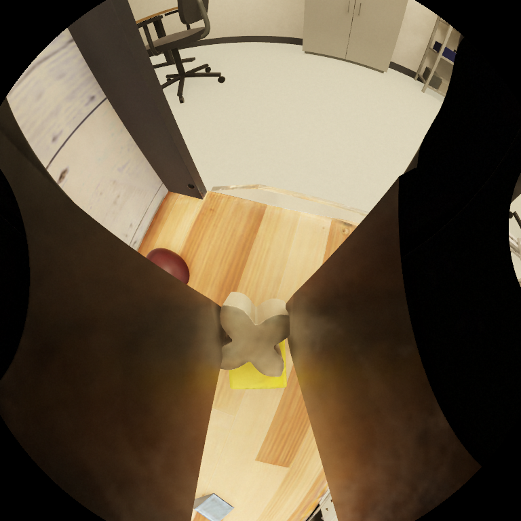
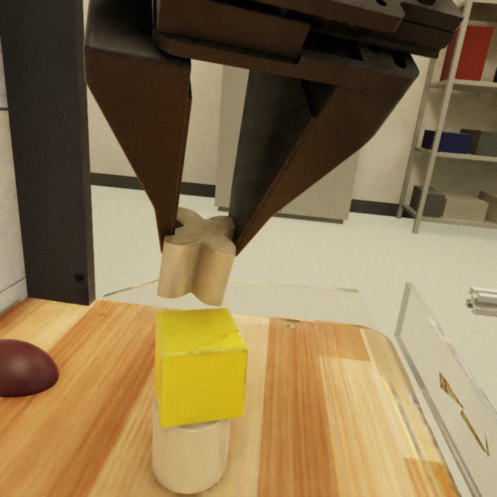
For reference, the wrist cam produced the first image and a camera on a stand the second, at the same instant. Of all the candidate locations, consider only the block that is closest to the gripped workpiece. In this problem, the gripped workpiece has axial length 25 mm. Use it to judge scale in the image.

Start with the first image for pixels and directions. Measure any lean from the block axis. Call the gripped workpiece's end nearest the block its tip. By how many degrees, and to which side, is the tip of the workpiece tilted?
4° to the left
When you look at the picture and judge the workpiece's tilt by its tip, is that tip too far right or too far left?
The tip is too far left.
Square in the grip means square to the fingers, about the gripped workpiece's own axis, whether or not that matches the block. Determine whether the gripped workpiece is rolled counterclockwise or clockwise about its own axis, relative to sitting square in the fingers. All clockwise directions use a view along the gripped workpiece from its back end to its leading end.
clockwise
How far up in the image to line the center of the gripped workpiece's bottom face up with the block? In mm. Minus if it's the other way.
-20.1
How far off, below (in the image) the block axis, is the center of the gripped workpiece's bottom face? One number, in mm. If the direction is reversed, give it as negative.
-20.1
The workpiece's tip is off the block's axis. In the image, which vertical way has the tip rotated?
Up
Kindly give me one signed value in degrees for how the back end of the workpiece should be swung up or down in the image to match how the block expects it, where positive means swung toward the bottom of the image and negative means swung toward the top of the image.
-19°
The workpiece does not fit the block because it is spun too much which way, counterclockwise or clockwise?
clockwise
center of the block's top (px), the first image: (256, 361)
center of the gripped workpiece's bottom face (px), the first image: (253, 321)
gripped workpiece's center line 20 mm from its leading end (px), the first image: (253, 338)
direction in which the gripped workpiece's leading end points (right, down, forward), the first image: [-0.03, -0.02, 1.00]
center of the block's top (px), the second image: (199, 328)
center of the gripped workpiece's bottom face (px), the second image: (192, 280)
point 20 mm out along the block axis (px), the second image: (202, 276)
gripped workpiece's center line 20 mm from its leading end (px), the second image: (201, 240)
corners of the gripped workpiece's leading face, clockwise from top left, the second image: (166, 256), (224, 266), (221, 307), (155, 296)
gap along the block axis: 9.2 mm
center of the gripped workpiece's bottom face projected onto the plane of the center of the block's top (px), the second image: (191, 301)
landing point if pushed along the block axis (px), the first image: (254, 321)
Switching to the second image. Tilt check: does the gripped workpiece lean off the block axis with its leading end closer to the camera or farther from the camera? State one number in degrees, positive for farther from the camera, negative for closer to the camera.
18
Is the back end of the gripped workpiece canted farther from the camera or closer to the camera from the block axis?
closer
